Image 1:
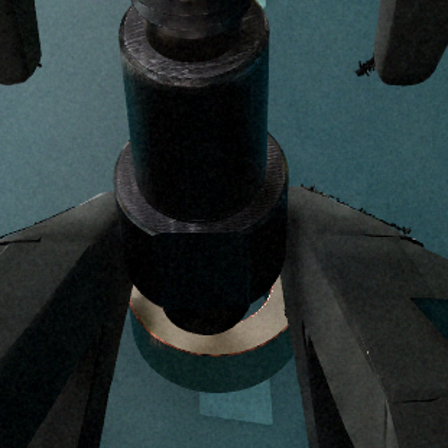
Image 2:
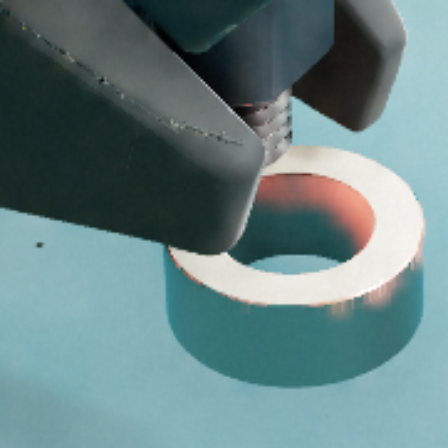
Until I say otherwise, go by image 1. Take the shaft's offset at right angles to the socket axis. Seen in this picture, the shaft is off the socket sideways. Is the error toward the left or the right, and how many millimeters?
Toward the left, 2 mm

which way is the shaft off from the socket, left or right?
left

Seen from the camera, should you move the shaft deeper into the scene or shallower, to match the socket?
Deeper

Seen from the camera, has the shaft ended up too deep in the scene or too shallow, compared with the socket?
Too shallow
